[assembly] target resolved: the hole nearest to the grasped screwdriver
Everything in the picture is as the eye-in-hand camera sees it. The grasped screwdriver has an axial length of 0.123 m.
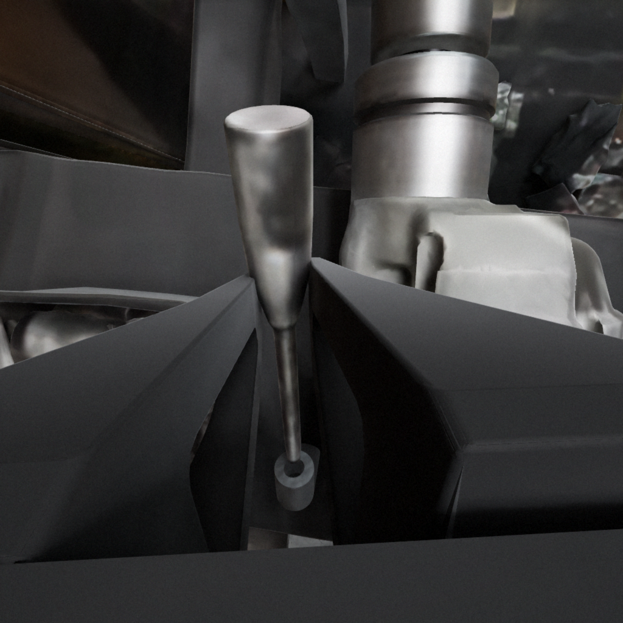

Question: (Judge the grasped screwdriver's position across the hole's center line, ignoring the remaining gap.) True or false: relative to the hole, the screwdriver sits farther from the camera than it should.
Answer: True
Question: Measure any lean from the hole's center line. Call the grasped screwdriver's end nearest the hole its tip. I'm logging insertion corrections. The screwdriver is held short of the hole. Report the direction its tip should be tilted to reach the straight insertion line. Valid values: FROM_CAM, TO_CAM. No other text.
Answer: TO_CAM
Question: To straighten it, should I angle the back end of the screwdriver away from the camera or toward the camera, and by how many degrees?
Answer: Away from the camera, 3 degrees
